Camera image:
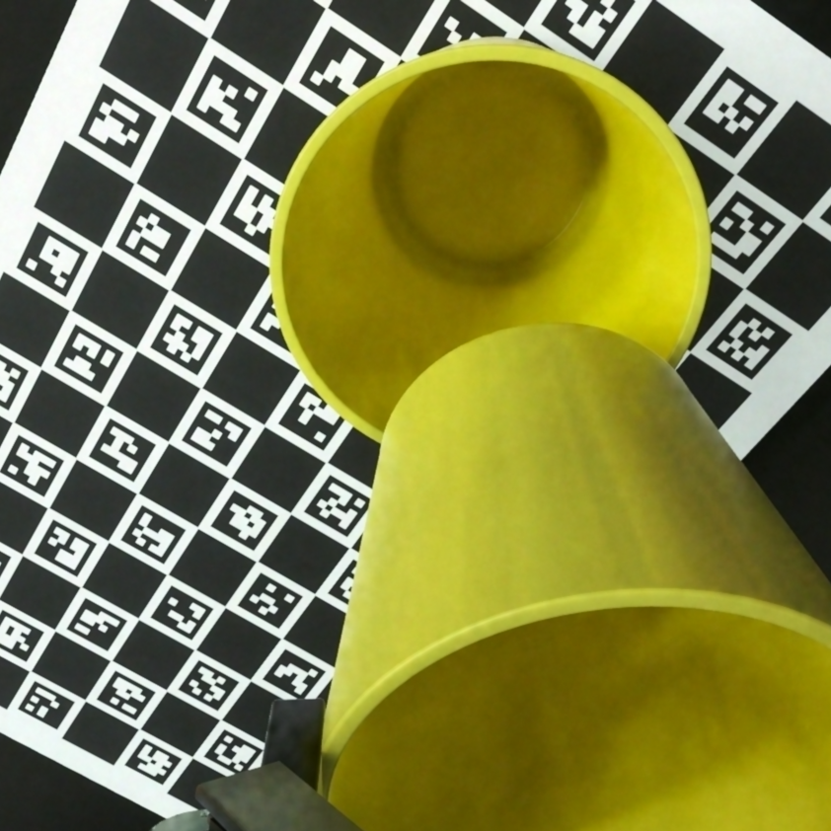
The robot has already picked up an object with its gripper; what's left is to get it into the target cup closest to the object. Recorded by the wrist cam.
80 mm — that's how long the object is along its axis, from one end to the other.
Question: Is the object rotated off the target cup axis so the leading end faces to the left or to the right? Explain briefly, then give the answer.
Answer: Leading end at [537, 457]
50 mm back along its center line: [577, 651]
If it were straight, that would be at [546, 616]
The difference has a component of 31.1 px to the right
At about 6.9 px/mm, that's 31.1 / 6.9 = 4.5 mm
Its tail end leans asin(4.5 / 50) = 5° that way, so its leading end points to the left
Answer: Left
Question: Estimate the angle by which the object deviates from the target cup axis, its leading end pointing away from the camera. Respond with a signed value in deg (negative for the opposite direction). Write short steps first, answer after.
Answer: If it were straight, the object would be seen about 28° from end-on
It's seen about 36° from end-on
Its tail end leans 36 - 28 = 8° further from the camera, so its leading end points nearer to the camera
Answer: -8
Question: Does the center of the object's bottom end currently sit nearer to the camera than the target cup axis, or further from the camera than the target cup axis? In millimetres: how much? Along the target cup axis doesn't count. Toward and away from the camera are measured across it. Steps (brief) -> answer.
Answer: Leading end at [537, 457], target cup at [484, 277]
Gap along the axis ≈ 9.6 mm
Pushed straight in, it lands at [536, 434]
Its miss has a component of 158.6 px further from the camera
Scale that way ≈ 5.05 px/mm
Offset = 158.6 / 5.05 = 31.4 mm
Answer: Further, 31.4 mm
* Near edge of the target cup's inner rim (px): [478, 60]
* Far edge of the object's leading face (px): [536, 575]
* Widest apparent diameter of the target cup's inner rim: 415 px
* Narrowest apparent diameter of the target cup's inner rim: 394 px
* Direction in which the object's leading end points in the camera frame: [0.02, -0.61, 0.79]
